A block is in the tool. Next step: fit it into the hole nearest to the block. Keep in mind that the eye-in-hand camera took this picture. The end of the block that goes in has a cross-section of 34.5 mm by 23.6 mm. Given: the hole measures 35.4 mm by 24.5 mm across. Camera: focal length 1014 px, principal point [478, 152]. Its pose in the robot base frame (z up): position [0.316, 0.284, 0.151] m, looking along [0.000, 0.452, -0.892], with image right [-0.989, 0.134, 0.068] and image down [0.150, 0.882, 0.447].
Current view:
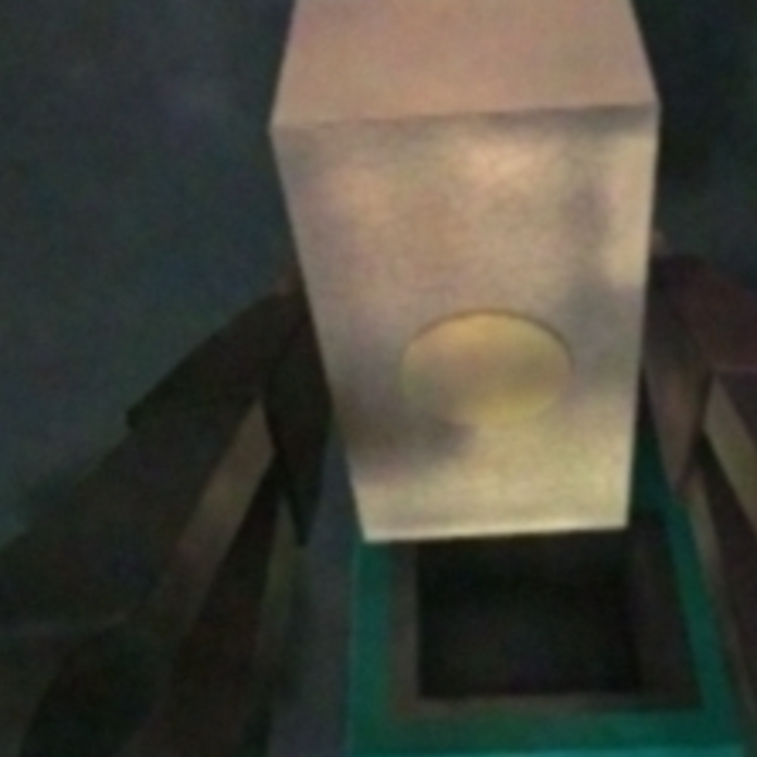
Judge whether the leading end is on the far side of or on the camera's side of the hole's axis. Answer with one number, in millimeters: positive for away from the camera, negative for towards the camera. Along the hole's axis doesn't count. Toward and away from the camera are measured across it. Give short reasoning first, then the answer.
Leading end at [492, 457], hole at [537, 606]
Gap along the axis ≈ 21.4 mm
Pushed straight in, it lands at [483, 536]
Its miss has a component of 58.7 px away from the camera
Scale that way ≈ 6.35 px/mm
Offset = 58.7 / 6.35 = 9.2 mm
Answer: 9.2

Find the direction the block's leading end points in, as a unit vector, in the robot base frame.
[0.07, 0.97, -0.22]

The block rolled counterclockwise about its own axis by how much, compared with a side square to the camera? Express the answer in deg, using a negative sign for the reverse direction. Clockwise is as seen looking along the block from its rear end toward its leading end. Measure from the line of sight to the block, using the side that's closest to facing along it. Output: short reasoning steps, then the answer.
Across its leading end, its midline runs from [369, 464] to [614, 450]
Square to the camera, that would run from [369, 466] to [614, 448]
So it's rolled about 1° clockwise
Answer: -1

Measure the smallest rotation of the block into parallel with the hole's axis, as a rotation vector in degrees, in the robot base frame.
[-1, -1, -6]

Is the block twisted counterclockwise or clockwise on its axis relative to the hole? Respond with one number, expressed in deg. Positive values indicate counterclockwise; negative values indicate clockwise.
-1

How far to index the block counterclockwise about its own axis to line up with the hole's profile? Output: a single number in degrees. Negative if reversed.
1

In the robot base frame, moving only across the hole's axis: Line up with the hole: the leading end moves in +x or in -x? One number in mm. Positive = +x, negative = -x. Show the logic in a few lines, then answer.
Move right ≈ 9.6 mm, along [-0.95, 0.22, 0.22]
Move away from the camera ≈ -9.3 mm, along [-0.26, -0.19, -0.95]
x: 9.6 × -0.95 + -9.3 × -0.26 = -6.7 mm
Answer: -6.7

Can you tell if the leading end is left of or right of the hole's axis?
left

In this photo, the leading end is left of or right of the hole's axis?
left

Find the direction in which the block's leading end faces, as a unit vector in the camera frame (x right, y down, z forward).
[0.05, 0.77, 0.64]

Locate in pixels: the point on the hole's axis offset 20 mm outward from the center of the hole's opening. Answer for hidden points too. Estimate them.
[551, 535]
